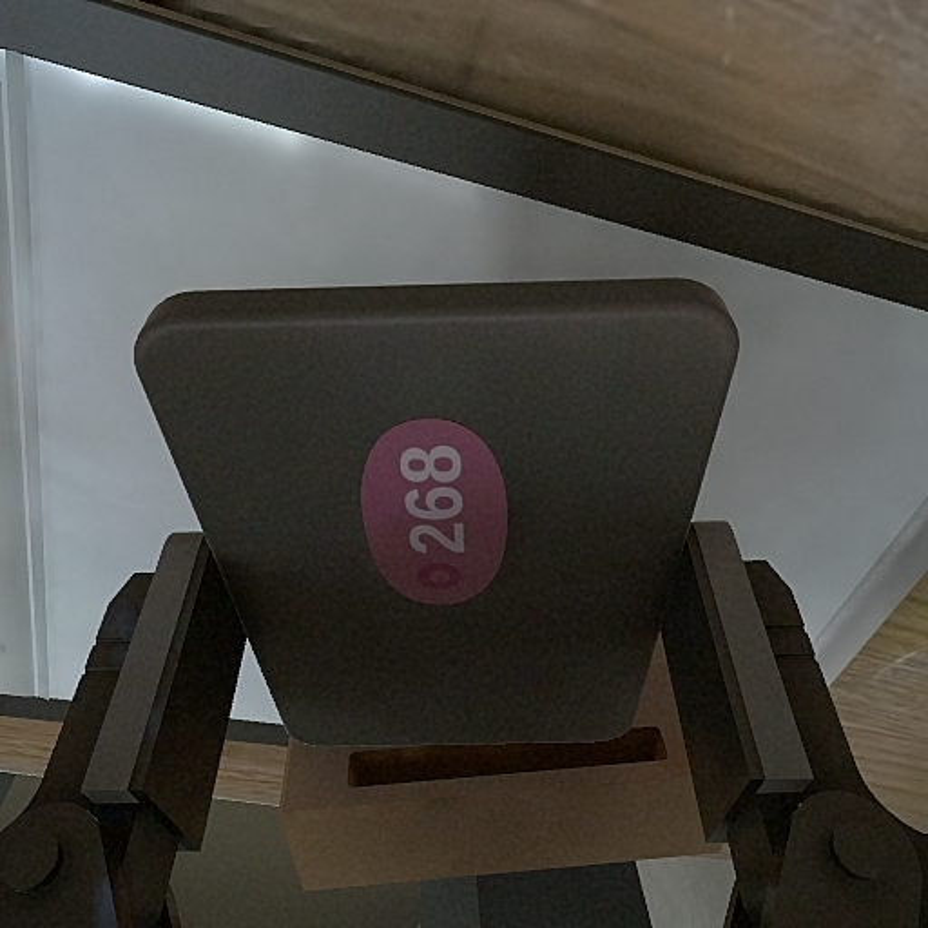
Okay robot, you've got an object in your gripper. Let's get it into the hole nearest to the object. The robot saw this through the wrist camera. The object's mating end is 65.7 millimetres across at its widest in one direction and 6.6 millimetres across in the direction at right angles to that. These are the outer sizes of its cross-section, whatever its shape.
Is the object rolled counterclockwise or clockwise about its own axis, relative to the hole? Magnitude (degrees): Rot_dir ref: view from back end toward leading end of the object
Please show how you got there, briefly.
Across its leading end, its midline runs from (309, 733) to (613, 727)
Matched to the hole, that would run from (308, 743) to (612, 717)
So it's rolled about 4° clockwise
=> 4° clockwise

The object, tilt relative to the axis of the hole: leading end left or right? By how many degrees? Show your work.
Leading end at (461, 730)
50 mm back along its center line: (450, 575)
If it were straight, that would be at (446, 536)
The difference has a component of 3.4 px right
At about 6.52 px/mm, that's 3.4 / 6.52 = 0.5 mm
Its back end leans asin(0.5 / 50) = 1° that way, so its leading end points left
=> 1° left

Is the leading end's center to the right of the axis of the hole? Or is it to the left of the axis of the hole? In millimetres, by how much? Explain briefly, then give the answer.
Leading end at (461, 730), hole at (507, 756)
Gap along the axis ≈ 14.5 mm
Pushed straight in, it lands at (464, 773)
Its miss has a component of 43.5 px left
Scale that way ≈ 4.76 px/mm
Offset = 43.5 / 4.76 = 9.1 mm
=> 9.1 mm left

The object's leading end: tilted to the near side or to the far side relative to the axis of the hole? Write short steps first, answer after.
If it were straight, the object would be seen about 35° from end-on
It's seen about 26° from end-on
Its back end leans 35 - 26 = 9° to the near side, so its leading end points to the far side
=> far side

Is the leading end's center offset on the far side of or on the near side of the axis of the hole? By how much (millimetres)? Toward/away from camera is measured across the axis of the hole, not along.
3.6 mm to the near side
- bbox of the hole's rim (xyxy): [346, 725, 670, 788]
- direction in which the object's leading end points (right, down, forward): [0.03, 0.72, 0.70]
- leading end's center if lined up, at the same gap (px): (506, 713)
